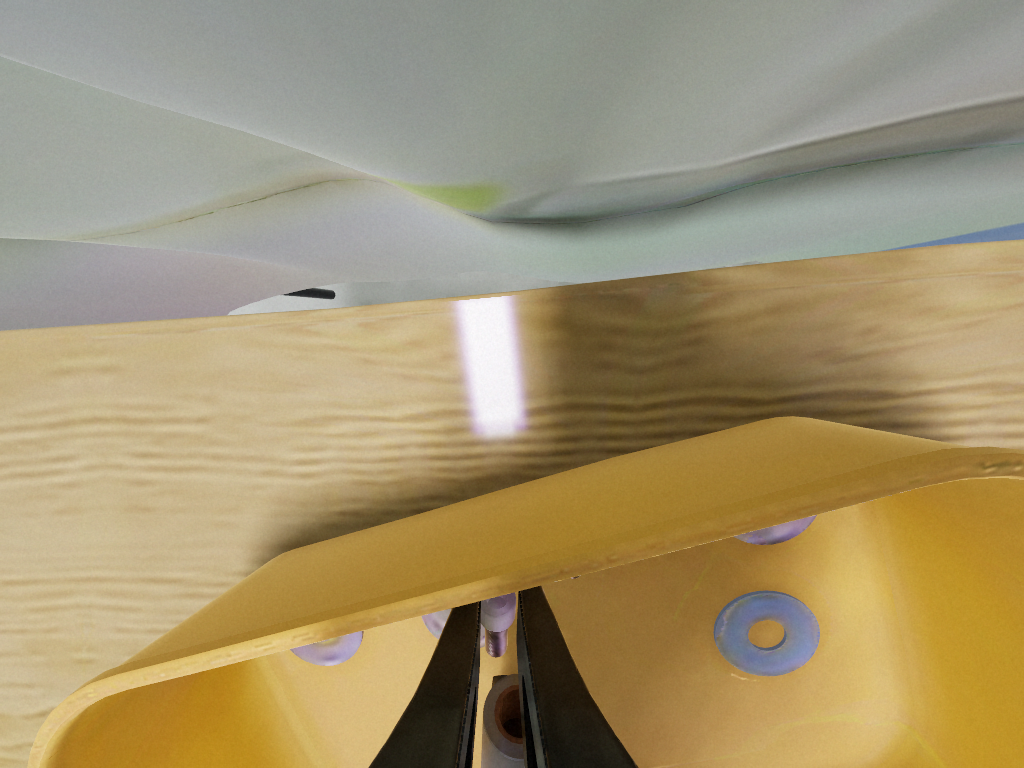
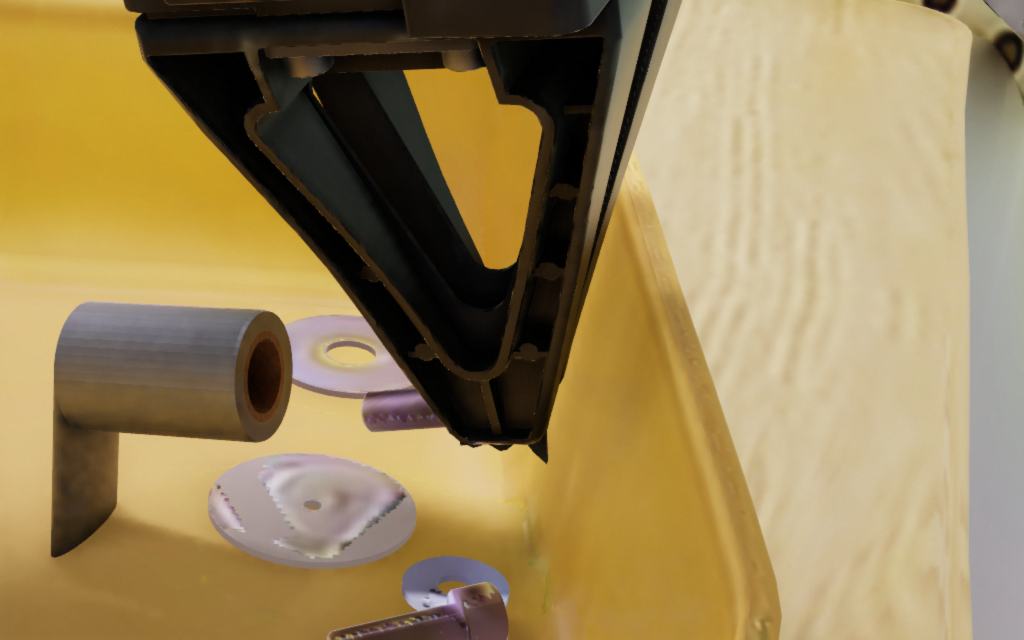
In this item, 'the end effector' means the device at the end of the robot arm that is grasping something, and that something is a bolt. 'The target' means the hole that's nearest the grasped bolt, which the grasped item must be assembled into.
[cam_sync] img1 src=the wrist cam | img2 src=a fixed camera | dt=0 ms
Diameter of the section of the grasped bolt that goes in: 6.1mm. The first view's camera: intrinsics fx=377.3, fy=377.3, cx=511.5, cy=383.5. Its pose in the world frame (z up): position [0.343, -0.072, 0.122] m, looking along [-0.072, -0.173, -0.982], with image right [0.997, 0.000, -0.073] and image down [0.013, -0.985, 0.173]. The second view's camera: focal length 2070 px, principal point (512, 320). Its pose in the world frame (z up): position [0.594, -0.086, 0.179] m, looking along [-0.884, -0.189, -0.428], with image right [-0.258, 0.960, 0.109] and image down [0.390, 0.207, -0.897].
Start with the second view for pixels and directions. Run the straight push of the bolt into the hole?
No. Tilt the bolt's tail end 7° down in the image and 3° away from the camera, pivoting on its leading end. Move the bolt 4.3 mm up in the image and 10.6 mm toward the camera. Then guide it straight in.
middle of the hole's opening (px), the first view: (519, 712)
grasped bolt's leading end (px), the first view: (496, 646)
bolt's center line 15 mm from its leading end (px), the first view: (496, 615)
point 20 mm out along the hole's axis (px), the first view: (524, 663)
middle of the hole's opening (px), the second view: (264, 376)
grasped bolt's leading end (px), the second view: (368, 412)
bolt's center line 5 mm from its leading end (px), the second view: (398, 409)
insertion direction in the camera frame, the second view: [-0.94, -0.05, 0.33]
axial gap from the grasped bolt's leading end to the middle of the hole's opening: 12.3 mm
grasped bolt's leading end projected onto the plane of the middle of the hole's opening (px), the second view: (293, 407)
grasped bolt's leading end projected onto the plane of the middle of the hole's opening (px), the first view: (494, 674)
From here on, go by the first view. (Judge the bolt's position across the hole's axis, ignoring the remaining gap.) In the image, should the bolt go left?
No
